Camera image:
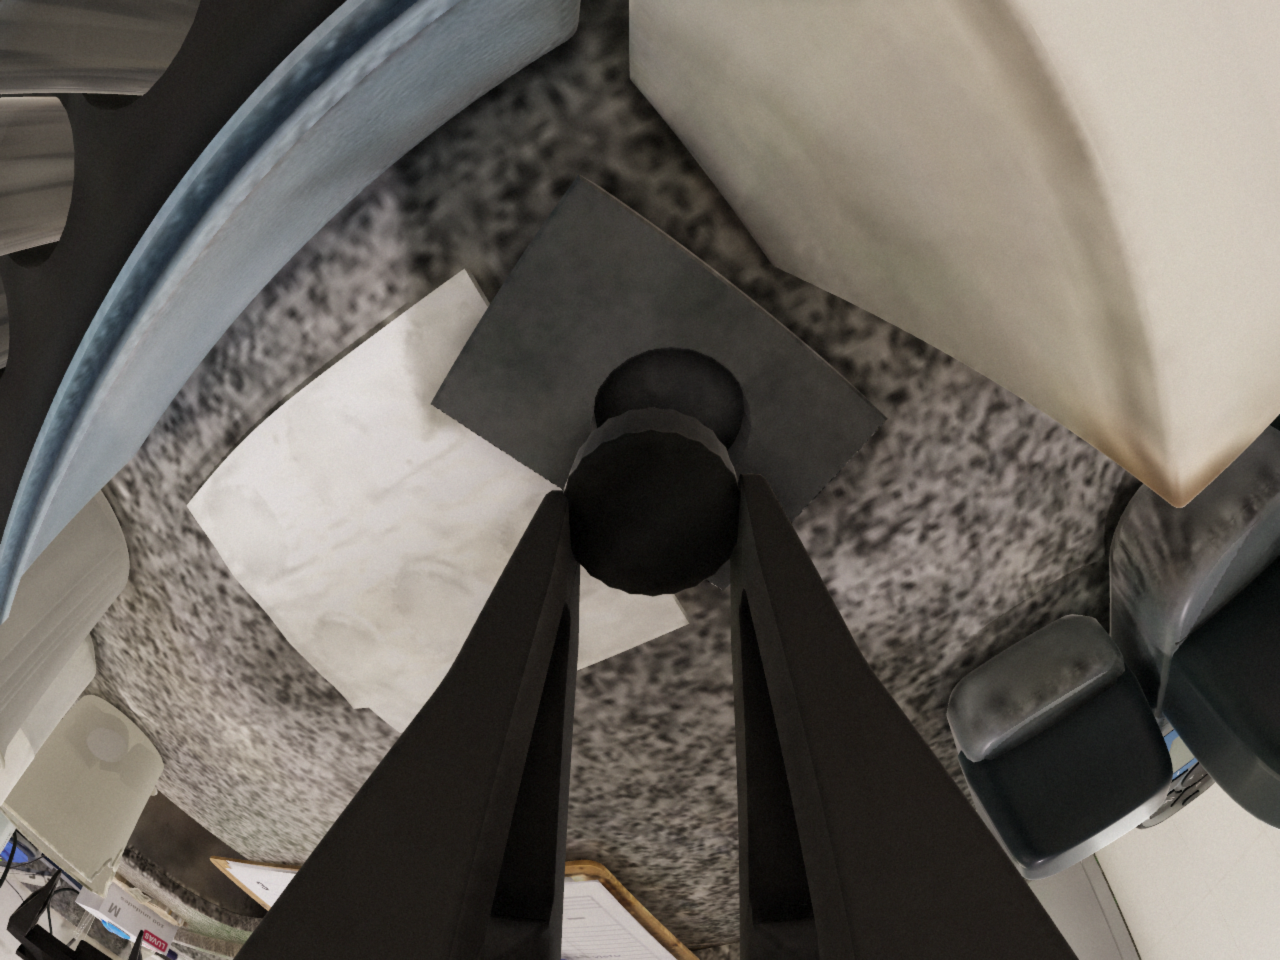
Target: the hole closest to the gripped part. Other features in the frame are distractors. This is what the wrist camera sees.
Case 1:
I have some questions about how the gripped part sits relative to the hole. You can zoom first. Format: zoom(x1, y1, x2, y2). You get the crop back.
zoom(440, 210, 820, 590)
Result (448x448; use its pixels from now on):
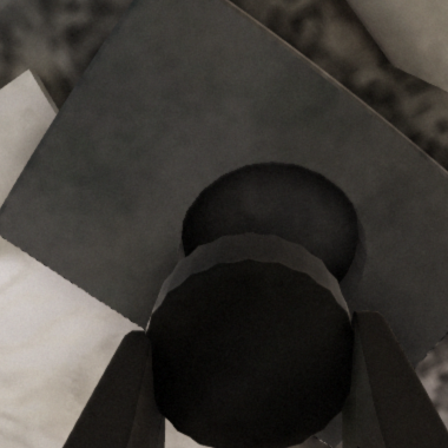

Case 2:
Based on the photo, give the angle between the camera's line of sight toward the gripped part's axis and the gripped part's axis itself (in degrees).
23.3°

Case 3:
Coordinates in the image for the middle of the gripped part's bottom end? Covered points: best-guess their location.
(250, 323)

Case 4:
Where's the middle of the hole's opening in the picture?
(272, 254)

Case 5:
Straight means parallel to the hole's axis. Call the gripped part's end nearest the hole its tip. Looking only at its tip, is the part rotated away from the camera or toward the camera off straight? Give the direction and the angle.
Away from the camera, 3.7°

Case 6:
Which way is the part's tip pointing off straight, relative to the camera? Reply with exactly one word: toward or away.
away

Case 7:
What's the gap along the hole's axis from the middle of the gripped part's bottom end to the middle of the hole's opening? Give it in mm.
10.9 mm

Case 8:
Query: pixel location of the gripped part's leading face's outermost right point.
(347, 318)

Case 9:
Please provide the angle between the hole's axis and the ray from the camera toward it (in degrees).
21.3°

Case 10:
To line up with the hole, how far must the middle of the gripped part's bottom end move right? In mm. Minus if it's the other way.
3.5

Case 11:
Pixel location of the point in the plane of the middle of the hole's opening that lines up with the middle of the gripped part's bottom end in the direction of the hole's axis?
(250, 289)

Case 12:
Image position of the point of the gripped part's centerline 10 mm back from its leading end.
(250, 356)

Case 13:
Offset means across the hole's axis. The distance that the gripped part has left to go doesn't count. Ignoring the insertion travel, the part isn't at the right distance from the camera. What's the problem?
It's too far from the camera.

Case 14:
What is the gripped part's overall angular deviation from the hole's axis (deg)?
3.7°
